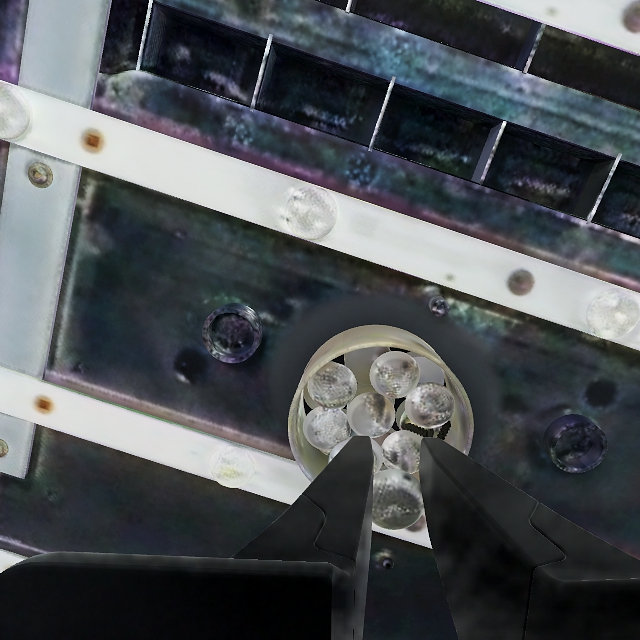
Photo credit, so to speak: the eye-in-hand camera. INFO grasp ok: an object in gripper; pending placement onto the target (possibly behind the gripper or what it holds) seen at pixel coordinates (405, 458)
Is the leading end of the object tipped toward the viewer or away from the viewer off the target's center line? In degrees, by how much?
2° away

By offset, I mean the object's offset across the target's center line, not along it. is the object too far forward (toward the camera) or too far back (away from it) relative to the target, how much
too far forward, 11.5 mm

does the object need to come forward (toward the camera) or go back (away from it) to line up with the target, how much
back, 11.5 mm

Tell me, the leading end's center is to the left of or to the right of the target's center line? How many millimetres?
5.7 mm left

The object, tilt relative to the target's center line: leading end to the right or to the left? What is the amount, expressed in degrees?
1° right

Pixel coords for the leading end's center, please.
(392, 497)

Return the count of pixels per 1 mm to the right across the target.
3.1

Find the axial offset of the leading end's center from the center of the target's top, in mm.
34.6

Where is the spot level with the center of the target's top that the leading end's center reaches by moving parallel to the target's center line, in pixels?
(381, 429)
